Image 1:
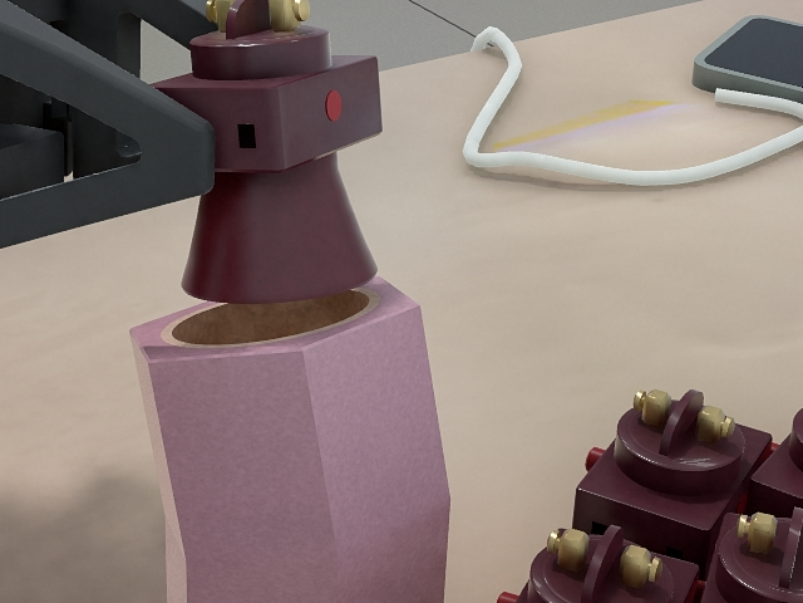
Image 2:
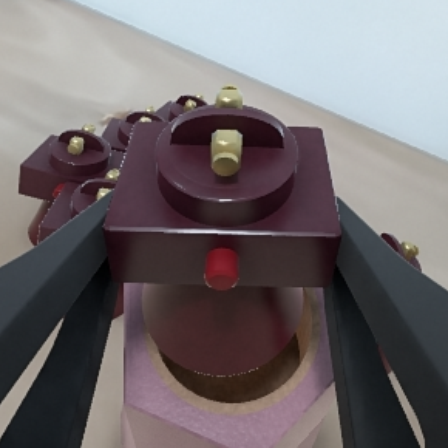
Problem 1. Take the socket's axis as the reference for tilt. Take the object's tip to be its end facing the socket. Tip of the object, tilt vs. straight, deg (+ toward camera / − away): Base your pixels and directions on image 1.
-2°
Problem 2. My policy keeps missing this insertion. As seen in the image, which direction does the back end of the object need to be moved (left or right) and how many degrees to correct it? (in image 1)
Left, 5 degrees
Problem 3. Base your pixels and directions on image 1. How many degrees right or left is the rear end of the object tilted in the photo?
5° right.
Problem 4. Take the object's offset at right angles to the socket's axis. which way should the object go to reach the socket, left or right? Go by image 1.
left
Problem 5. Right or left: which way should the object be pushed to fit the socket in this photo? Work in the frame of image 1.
It should be pushed to the left.
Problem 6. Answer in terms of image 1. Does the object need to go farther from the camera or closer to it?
Closer to the camera, by 2 mm.
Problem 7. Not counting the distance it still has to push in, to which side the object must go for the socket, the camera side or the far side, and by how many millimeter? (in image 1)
To the camera side, 2 mm.
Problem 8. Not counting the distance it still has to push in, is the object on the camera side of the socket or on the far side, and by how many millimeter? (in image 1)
On the far side, 2 mm.
